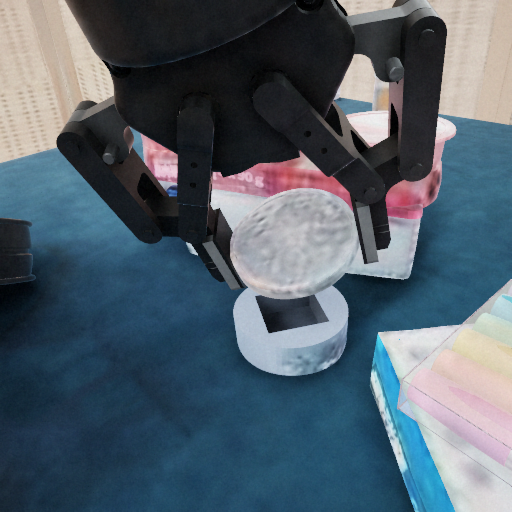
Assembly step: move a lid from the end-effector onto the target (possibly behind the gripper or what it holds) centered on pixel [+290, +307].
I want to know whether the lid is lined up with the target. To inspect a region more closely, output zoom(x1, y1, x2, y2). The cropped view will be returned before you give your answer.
zoom(180, 140, 450, 410)
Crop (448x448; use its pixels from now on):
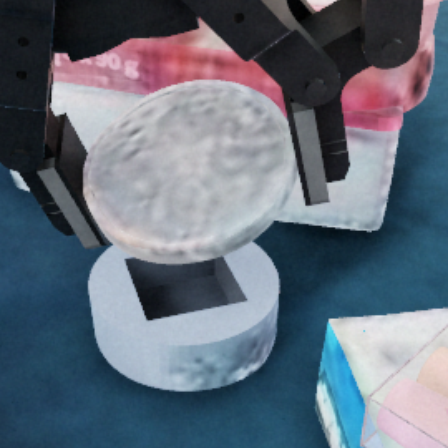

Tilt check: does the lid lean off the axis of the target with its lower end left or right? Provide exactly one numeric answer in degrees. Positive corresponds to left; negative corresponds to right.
-14

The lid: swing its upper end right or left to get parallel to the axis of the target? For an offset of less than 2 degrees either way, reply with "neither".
Right

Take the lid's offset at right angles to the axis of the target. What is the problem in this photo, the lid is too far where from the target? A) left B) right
B

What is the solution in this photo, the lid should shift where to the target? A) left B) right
A

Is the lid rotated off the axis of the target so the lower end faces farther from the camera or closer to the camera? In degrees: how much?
20 degrees farther

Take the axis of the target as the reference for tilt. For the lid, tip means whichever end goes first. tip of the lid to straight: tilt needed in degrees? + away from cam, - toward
-20°
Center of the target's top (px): [182, 278]
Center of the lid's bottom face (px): [189, 174]
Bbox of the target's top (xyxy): [88, 224, 277, 345]
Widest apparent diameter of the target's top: 190 px
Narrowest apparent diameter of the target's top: 121 px
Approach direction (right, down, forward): [0.07, 0.84, 0.53]
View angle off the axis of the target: 51 degrees
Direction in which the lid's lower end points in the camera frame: [0.31, 0.58, 0.75]
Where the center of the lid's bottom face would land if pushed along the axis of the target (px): [191, 276]
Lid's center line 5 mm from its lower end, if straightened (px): [188, 158]
